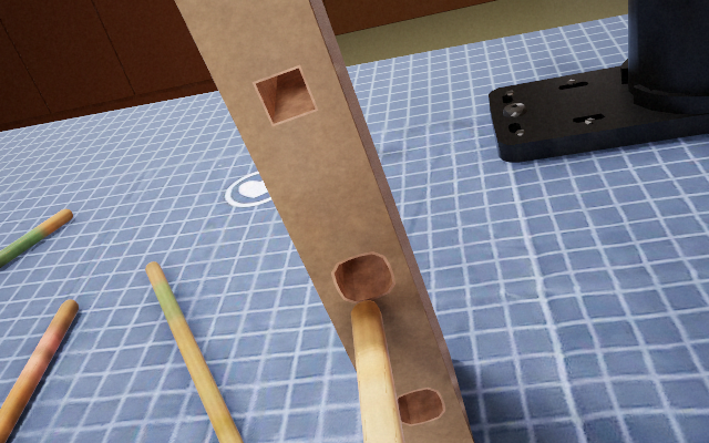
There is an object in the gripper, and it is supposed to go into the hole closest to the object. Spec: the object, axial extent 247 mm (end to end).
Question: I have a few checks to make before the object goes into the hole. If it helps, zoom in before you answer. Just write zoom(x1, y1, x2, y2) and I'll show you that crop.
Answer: zoom(250, 213, 480, 443)
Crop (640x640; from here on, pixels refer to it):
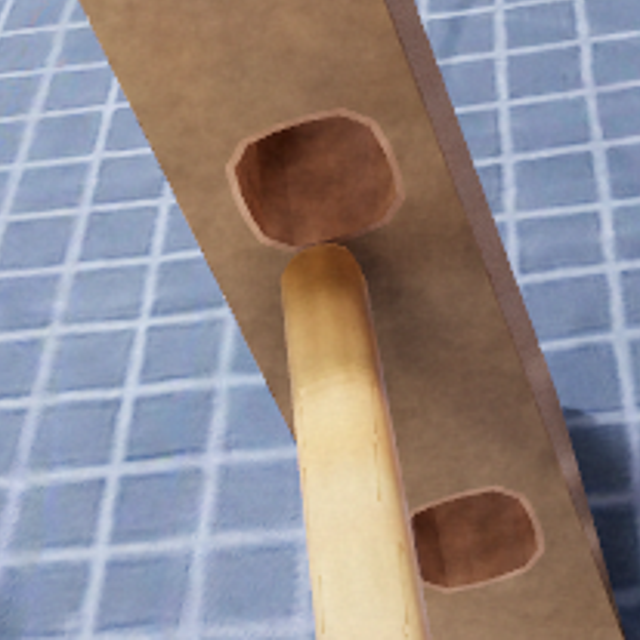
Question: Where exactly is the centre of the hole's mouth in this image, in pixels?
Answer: [316, 182]
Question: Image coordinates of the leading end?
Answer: [322, 268]
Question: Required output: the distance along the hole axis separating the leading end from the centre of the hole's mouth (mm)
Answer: 1.9 mm
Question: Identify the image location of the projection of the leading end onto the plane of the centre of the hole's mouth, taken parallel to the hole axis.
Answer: [320, 254]
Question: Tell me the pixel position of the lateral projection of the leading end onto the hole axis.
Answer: [318, 196]
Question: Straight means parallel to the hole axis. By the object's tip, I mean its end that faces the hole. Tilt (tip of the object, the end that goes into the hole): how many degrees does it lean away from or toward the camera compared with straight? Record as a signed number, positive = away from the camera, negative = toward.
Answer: 9°
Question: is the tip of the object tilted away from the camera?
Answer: yes
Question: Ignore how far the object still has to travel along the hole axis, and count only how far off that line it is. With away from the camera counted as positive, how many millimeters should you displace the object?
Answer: -8.0 mm
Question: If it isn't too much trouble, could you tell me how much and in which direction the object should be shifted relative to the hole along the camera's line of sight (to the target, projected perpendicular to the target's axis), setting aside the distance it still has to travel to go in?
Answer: 8.0 mm toward the camera
